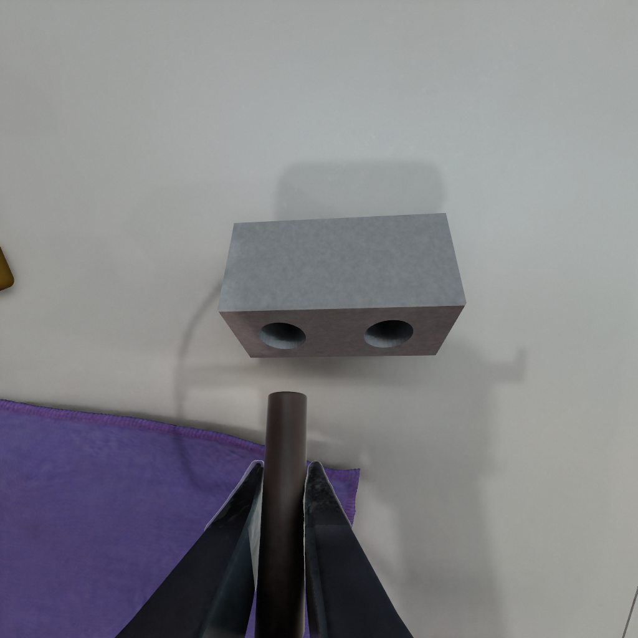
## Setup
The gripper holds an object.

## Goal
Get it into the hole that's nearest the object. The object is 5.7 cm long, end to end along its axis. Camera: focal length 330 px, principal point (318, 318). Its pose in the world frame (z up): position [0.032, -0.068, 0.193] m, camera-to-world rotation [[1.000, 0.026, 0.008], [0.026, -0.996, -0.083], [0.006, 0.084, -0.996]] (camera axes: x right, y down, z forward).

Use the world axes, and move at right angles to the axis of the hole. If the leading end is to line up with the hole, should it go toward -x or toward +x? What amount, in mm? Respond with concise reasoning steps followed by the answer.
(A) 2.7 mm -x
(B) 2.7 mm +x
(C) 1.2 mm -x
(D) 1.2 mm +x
Move to the right ≈ -3.0 mm, along [1.00, -0.05, -0.08]
Move away from the viewer ≈ -3.2 mm, along [-0.10, -0.55, -0.83]
x: -3.0 × 1.0 + -3.2 × -0.1 = -2.7 mm
=> A
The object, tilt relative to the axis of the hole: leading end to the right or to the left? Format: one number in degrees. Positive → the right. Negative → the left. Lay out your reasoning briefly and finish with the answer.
Leading end at (287, 395)
50 mm back along its center line: (281, 596)
If it were straight, that would be at (274, 605)
The difference has a component of 7.3 px to the right
At about 4.13 px/mm, that's 7.3 / 4.13 = 1.8 mm
Its back end leans asin(1.8 / 50) = 2° that way, so its leading end points to the left
=> -2
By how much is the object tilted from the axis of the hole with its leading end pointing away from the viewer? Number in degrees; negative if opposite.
-7
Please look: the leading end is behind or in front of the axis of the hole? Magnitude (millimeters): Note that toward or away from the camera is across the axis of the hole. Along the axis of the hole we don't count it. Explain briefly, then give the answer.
Leading end at (287, 395), hole at (282, 336)
Gap along the axis ≈ 18.2 mm
Pushed straight in, it lands at (291, 341)
Its miss has a component of 4.1 px away from the viewer
Scale that way ≈ 1.28 px/mm
Offset = 4.1 / 1.28 = 3.2 mm
=> Behind, 3.2 mm
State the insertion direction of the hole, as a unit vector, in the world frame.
[0.00, 0.83, -0.55]
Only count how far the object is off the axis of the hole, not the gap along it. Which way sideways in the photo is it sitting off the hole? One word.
right
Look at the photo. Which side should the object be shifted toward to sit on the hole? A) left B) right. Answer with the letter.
A
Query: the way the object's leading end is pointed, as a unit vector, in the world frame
[-0.02, 0.90, -0.44]
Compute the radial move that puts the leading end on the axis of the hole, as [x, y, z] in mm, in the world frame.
[-2.6, 1.9, 2.9]
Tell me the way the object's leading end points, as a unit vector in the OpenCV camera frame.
[0.00, -0.93, 0.37]
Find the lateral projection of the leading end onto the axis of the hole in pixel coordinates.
(278, 391)
